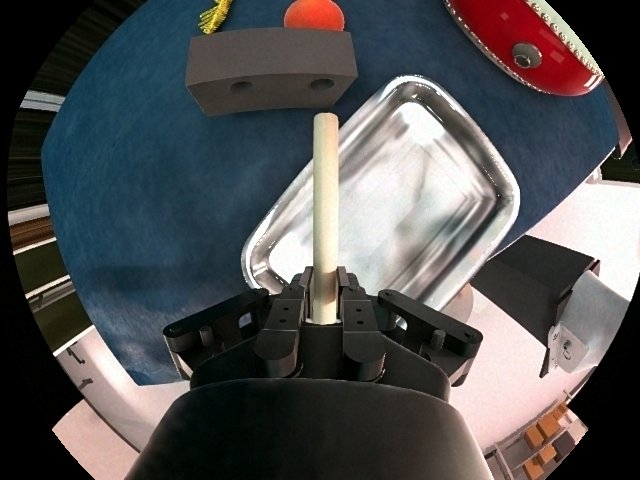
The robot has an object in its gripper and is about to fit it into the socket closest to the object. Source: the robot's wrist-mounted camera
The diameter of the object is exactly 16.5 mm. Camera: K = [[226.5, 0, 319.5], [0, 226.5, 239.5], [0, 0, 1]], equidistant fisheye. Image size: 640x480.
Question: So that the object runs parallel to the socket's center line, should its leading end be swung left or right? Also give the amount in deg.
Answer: 5° left
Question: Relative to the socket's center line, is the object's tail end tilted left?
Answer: yes
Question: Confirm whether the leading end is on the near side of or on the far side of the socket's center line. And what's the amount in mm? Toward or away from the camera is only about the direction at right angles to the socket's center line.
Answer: 1.9 mm to the far side
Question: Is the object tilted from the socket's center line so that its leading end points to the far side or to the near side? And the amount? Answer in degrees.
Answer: 3° to the far side
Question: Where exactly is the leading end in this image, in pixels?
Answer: (325, 115)
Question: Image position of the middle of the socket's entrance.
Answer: (322, 84)
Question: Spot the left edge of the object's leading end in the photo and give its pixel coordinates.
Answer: (315, 115)
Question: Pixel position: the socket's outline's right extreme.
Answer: (334, 83)
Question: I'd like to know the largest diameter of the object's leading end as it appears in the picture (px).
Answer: 22
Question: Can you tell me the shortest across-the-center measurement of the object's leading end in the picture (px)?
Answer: 8
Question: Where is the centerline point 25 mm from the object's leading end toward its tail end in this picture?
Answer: (325, 149)
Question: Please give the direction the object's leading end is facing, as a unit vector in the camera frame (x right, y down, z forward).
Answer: [0.01, -0.99, -0.16]
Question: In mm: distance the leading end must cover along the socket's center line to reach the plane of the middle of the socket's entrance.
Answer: 23.8 mm
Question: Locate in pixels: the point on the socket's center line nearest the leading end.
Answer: (325, 114)
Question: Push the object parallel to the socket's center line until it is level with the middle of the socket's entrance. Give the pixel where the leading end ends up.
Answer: (322, 85)
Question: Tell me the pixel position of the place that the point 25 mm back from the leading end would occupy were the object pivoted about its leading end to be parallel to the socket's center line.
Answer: (329, 149)
